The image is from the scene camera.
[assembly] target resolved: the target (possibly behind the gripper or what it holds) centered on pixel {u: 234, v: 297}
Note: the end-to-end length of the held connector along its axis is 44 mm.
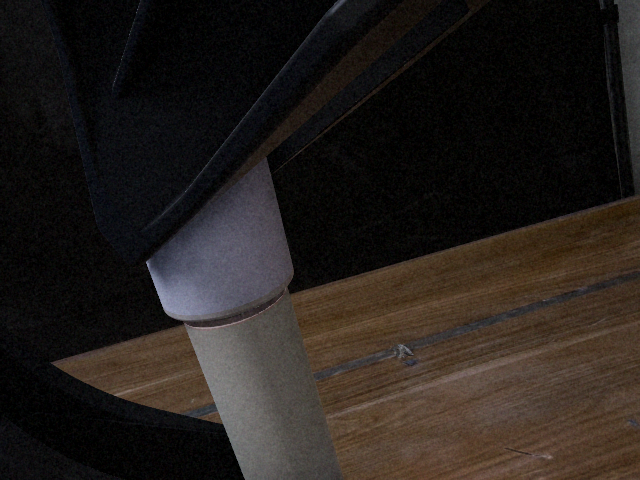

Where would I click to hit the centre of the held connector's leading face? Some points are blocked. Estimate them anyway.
(230, 287)
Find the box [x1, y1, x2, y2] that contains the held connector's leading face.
[164, 259, 294, 323]
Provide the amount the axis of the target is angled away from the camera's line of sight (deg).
67
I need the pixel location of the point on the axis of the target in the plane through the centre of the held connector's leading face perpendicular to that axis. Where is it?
(232, 292)
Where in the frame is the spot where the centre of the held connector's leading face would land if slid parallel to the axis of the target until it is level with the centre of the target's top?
(232, 293)
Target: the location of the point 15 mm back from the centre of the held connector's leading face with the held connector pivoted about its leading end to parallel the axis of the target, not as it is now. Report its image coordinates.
(212, 233)
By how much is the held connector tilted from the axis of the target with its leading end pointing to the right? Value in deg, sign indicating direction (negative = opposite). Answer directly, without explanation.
-2
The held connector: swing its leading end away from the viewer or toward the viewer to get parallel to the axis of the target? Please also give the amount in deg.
1 degree toward
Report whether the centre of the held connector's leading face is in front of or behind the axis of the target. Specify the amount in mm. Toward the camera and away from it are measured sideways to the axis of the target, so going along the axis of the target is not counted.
3 mm behind
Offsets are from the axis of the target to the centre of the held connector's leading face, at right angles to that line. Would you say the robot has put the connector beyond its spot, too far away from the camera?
Yes
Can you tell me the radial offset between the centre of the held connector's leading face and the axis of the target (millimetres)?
3
